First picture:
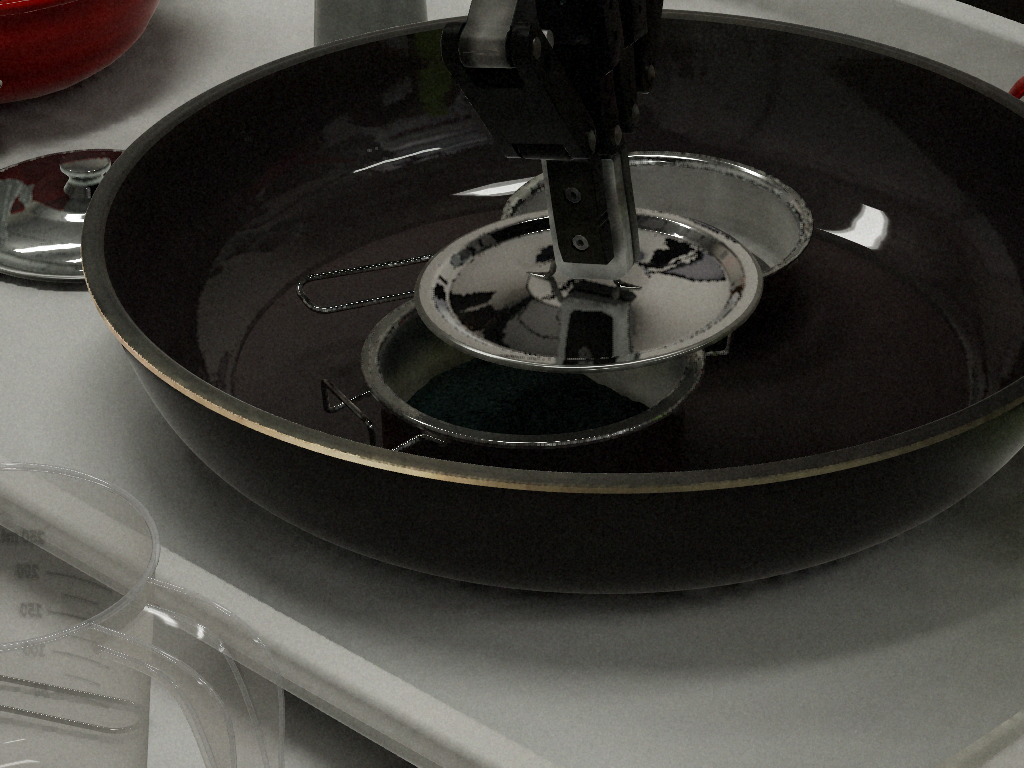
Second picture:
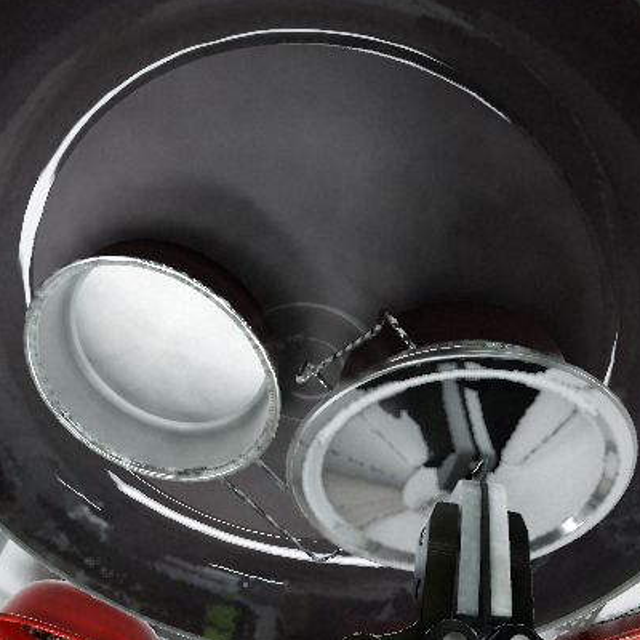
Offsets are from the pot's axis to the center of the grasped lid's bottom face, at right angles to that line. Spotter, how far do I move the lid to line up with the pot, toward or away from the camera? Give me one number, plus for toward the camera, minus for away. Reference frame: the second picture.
-16.0 mm
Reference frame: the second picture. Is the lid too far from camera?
No
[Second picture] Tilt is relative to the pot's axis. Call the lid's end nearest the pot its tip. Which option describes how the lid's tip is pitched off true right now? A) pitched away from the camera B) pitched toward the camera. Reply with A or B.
B
